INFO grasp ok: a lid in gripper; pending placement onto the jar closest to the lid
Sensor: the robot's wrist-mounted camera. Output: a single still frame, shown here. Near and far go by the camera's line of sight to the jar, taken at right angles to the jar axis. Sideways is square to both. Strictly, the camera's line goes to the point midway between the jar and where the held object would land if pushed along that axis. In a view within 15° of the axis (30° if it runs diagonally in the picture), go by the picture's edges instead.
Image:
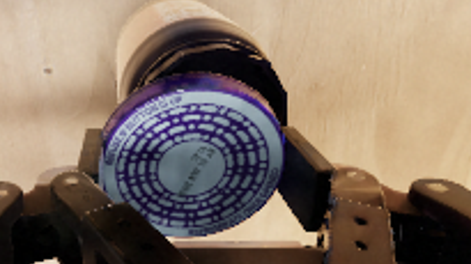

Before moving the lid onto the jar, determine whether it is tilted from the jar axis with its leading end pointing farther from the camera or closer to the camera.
Closer

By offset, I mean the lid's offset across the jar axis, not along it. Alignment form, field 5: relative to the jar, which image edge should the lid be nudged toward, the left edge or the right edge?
Right edge

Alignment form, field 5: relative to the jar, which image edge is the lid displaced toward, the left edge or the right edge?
Left edge
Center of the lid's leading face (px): (187, 156)
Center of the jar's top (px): (211, 124)
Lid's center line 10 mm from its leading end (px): (192, 172)
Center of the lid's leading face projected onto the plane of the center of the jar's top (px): (183, 142)
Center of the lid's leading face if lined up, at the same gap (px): (218, 136)
